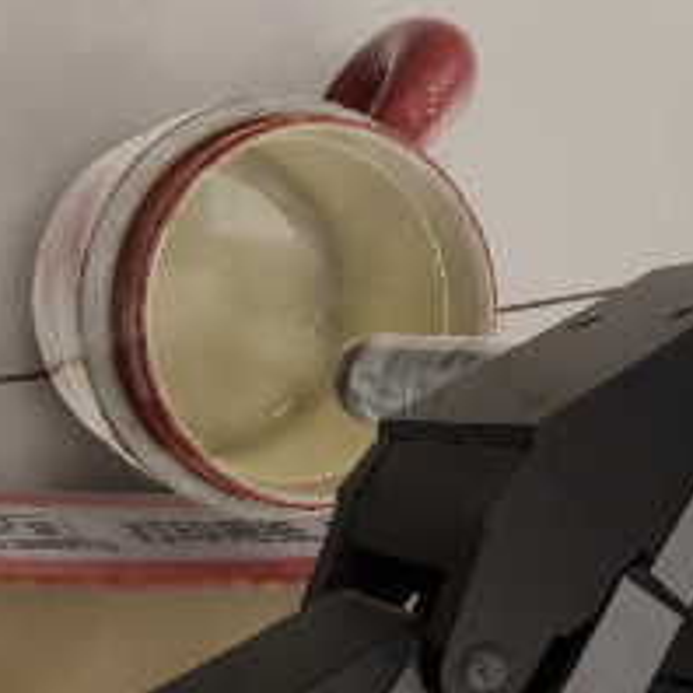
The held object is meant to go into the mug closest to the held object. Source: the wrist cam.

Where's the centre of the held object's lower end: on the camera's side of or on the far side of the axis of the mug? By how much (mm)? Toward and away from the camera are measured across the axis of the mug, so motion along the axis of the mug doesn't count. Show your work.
Leading end at (360, 377), mug at (331, 315)
Gap along the axis ≈ 2.5 mm
Pushed straight in, it lands at (355, 376)
Its miss has a component of 33.3 px away from the camera
Scale that way ≈ 4.62 px/mm
Offset = 33.3 / 4.62 = 7.2 mm
Answer: Far side, 7.2 mm
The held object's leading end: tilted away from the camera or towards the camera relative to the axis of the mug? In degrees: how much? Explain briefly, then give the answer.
If it were straight, the held object would be seen about 26° from end-on
It's seen about 23° from end-on
Its tail end leans 26 - 23 = 3° towards the camera, so its leading end points away from the camera
Answer: Away, 3°
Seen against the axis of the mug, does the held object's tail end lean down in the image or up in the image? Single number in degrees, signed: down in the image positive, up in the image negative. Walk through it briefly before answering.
Leading end at (360, 377)
30 mm back along its center line: (428, 387)
If it were straight, that would be at (435, 393)
The difference has a component of 5.3 px up in the image
At about 5.78 px/mm, that's 5.3 / 5.78 = 0.9 mm
Its tail end leans asin(0.9 / 30) = 2° that way, so its leading end points down in the image
Answer: -2
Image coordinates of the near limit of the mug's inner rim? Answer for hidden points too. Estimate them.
(151, 281)
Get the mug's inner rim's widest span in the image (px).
371 px
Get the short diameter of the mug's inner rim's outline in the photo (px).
337 px
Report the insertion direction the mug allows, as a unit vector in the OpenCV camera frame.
[-0.48, 0.12, 0.87]
